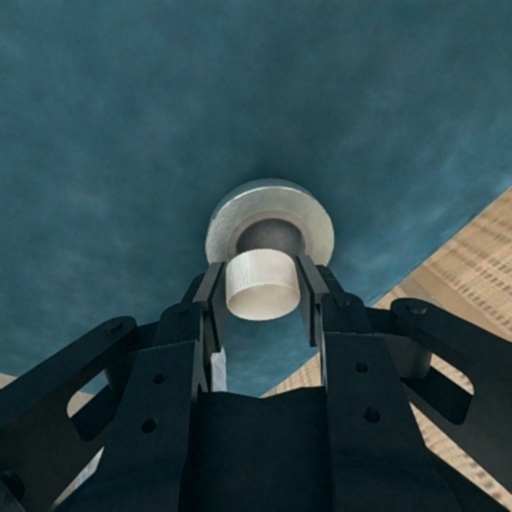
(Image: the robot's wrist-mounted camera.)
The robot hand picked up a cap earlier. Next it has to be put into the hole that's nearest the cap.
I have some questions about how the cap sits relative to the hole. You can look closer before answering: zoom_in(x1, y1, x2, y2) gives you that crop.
zoom_in(190, 190, 350, 350)
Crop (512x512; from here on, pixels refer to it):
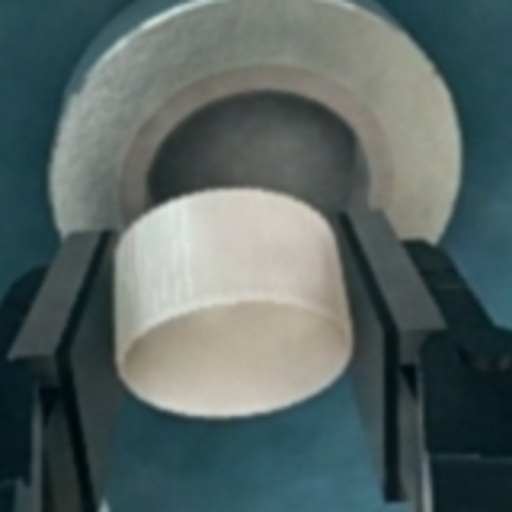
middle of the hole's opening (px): (258, 195)
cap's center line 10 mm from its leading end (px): (231, 318)
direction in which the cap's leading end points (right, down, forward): [-0.08, -0.77, 0.64]
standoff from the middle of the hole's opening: 14 mm
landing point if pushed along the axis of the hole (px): (217, 211)
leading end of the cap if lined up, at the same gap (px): (269, 243)
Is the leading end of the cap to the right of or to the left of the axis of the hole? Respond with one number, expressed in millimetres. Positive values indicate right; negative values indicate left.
-7
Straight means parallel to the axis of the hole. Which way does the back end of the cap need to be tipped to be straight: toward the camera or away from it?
The back end needs to be tipped toward the camera.
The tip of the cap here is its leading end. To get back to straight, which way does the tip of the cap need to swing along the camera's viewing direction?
Away from the camera
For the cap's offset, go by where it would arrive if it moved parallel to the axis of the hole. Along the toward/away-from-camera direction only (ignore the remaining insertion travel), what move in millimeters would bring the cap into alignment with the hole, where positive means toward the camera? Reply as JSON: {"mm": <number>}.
{"mm": 2}
